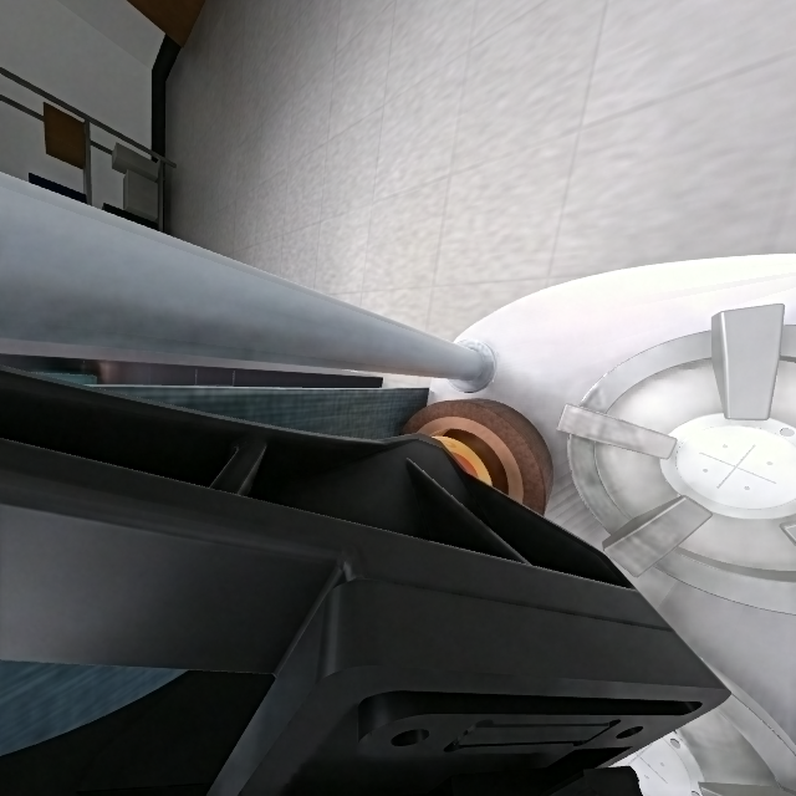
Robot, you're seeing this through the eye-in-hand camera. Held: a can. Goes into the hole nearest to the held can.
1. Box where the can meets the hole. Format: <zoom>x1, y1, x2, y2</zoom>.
<zoom>340, 370, 540, 570</zoom>
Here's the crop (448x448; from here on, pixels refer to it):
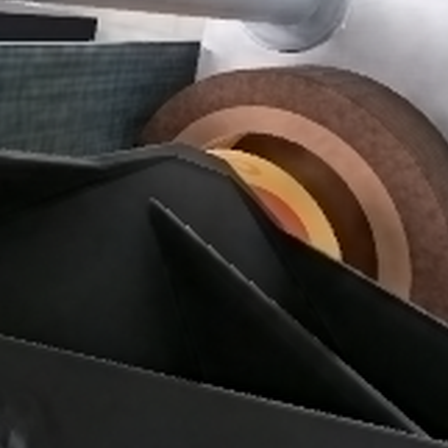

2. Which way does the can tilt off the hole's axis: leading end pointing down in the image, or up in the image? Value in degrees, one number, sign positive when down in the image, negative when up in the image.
+4

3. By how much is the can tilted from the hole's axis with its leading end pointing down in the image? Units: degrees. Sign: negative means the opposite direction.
+4

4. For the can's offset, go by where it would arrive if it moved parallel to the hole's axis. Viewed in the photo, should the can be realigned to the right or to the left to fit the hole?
Left

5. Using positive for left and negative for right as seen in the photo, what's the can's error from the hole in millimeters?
-3 mm

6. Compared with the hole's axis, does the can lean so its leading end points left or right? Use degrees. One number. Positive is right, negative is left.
+2

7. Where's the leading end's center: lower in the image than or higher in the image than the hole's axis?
higher

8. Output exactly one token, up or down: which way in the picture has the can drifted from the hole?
up

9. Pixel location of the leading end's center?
[229, 264]

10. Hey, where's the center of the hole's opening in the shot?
[258, 244]

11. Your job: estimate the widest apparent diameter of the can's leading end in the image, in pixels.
249 px

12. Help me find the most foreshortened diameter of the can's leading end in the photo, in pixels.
194 px

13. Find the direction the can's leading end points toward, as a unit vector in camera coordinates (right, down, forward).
[0.62, 0.04, 0.78]

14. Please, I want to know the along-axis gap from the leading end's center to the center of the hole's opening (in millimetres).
24 mm

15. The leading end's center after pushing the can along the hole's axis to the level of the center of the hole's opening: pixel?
[266, 239]
